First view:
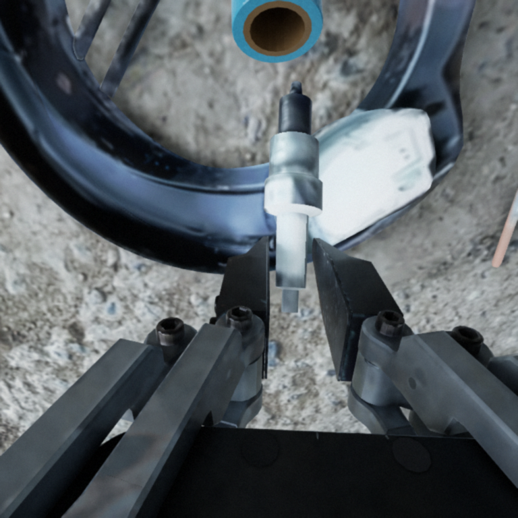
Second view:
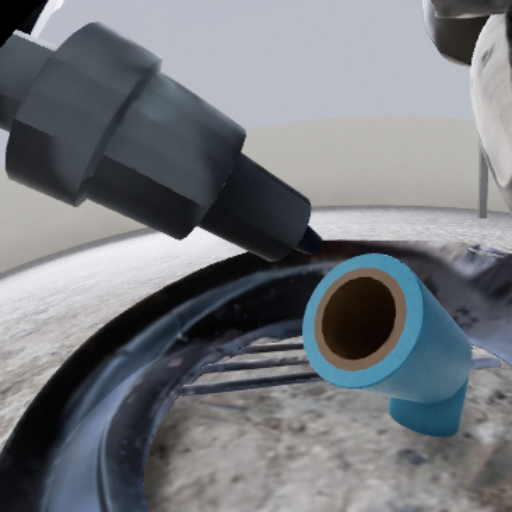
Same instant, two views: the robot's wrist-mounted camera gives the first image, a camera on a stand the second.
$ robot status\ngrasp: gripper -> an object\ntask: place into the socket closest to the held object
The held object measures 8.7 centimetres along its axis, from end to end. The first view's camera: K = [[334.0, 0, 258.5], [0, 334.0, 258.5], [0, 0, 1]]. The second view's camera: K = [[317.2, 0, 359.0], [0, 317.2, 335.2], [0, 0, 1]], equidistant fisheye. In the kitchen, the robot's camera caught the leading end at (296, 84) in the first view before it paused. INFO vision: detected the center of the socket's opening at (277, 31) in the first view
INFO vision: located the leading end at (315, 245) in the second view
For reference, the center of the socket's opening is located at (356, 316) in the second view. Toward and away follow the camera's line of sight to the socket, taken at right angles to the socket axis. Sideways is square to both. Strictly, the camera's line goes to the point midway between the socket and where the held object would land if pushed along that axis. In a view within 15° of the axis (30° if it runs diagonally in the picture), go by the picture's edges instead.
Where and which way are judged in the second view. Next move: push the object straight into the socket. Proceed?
No. Tilt the object's rear end 3° toward the top of the picture and 3° nearer to the camera, pivoting on its leading end. Move the object 8 mm toward the bottom of the picture and 4 mm further from the camera. Then guide it straight in.
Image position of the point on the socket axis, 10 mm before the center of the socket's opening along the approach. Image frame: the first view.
(278, 53)
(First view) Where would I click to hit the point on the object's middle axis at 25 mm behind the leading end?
(294, 146)
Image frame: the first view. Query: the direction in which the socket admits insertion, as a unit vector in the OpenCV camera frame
[-0.03, -0.99, 0.13]
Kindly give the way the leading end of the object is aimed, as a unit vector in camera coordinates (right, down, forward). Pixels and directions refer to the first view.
[0.03, -0.99, 0.10]
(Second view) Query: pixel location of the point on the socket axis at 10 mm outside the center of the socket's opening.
(334, 304)
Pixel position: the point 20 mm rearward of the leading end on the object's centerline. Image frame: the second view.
(226, 190)
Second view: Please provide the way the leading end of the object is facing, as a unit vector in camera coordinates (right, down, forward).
[0.56, 0.23, 0.79]
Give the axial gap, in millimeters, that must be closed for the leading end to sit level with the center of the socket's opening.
28 mm
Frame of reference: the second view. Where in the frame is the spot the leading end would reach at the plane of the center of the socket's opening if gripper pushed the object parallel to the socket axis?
(383, 298)
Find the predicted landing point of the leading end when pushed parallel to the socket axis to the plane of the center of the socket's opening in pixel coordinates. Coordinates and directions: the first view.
(293, 17)
